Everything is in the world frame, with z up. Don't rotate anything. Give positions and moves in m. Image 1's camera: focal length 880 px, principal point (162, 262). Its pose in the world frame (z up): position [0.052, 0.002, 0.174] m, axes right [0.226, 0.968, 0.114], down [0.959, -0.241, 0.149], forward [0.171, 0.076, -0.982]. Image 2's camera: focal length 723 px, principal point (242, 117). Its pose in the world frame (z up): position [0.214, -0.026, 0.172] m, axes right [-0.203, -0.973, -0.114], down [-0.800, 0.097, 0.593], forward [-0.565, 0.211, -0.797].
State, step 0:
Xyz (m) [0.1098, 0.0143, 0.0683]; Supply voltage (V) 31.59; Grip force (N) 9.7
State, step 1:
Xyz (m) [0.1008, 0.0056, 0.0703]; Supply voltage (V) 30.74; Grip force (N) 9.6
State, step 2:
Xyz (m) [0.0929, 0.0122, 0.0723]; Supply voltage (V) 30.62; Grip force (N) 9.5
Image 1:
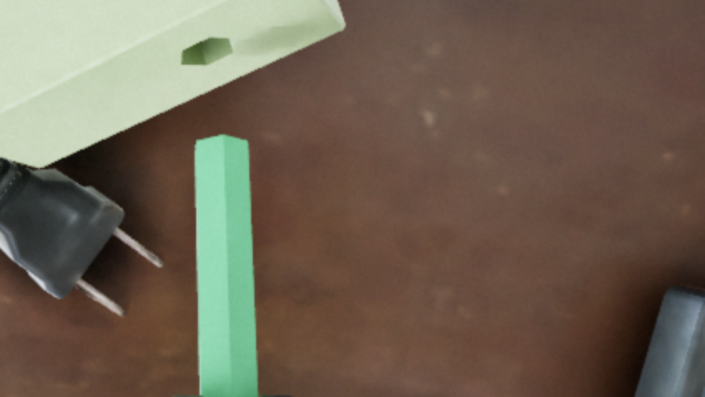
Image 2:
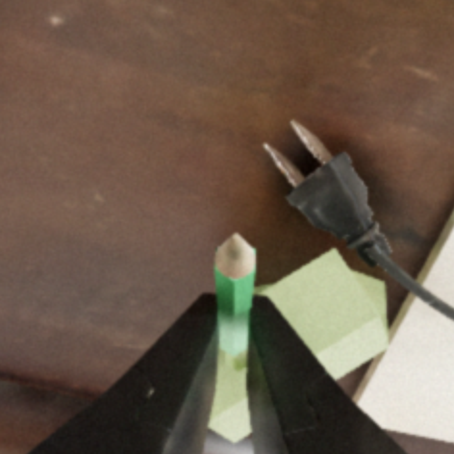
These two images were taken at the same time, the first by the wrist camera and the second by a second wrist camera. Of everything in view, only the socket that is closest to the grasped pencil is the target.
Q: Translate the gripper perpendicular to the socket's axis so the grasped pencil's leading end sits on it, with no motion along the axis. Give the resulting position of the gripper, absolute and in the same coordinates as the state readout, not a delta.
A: [0.0928, 0.0141, 0.0726]
